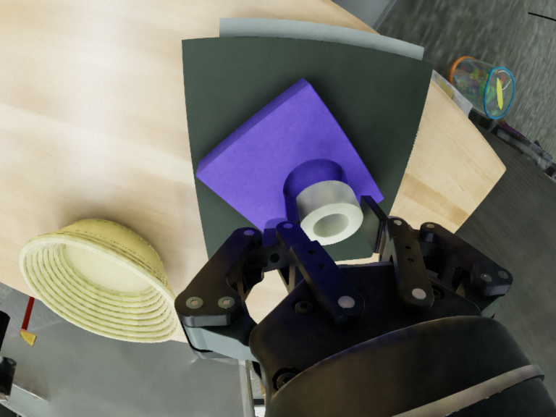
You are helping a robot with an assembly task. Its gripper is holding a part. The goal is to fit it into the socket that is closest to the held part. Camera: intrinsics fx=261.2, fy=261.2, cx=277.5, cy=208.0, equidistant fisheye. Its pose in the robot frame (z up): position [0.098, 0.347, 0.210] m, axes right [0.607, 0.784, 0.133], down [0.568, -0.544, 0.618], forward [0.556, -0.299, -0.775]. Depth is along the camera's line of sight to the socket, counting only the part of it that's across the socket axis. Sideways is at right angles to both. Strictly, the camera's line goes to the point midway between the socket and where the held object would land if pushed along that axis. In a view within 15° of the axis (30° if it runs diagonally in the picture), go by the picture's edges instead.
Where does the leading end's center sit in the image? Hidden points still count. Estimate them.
x=323, y=203
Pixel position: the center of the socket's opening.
x=316, y=188
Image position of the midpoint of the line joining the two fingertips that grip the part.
x=327, y=208
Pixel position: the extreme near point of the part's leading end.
x=314, y=183
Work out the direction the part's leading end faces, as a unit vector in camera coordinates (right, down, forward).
[-0.14, -0.74, 0.65]
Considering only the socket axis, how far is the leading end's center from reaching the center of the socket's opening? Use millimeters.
8.1 mm
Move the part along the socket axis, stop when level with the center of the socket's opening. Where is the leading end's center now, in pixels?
x=320, y=196
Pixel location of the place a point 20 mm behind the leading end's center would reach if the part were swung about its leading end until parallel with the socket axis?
x=332, y=222
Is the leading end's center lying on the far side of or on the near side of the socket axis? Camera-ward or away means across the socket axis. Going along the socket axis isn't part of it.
Far side
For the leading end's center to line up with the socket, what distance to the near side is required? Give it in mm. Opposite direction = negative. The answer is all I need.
8.2
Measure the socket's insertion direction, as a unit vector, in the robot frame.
[0.00, 0.00, -1.00]
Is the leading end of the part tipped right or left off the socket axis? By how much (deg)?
Right, 4°
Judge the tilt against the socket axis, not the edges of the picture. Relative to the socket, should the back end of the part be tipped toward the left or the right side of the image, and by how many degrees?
Toward the right side, 4 degrees
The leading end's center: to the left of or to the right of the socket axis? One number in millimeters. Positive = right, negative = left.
0.5
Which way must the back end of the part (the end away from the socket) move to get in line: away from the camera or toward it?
Toward it
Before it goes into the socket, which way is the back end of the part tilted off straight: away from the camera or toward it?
The back end is tilted 9° away from the camera.
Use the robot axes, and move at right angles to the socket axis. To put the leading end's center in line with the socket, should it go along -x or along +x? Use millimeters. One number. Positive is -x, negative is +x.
8.2
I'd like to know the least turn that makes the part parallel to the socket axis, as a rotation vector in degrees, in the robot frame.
[-6, -8, 0]
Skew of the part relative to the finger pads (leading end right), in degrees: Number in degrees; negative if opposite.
-7
